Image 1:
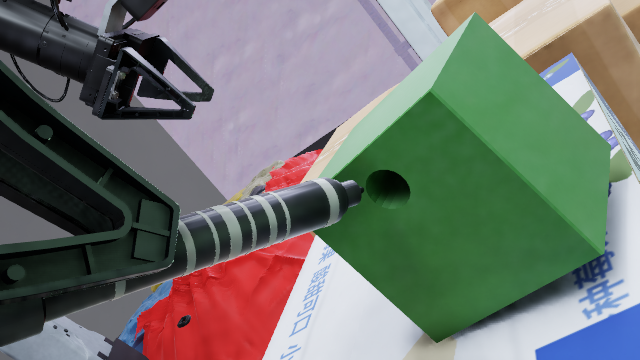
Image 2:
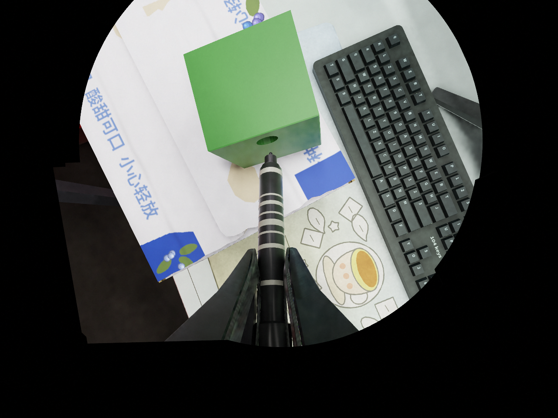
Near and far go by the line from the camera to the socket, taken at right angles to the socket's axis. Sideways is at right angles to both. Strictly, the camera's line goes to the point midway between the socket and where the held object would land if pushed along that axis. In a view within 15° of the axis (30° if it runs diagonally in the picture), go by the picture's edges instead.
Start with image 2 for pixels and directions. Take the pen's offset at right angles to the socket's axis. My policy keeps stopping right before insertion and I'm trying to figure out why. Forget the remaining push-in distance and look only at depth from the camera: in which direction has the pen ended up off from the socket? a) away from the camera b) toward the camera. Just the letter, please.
b
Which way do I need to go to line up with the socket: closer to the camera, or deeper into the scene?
Deeper into the scene.
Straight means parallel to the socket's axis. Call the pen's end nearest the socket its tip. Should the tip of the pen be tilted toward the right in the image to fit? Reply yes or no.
no
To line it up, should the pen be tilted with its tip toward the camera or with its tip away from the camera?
Tilt it 27.0° with its tip toward the camera.
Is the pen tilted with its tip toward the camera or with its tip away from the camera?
It's tilted 27.0° with its tip away from the camera.
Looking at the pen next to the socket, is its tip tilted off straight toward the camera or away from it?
Its tip is tilted off away from the camera.
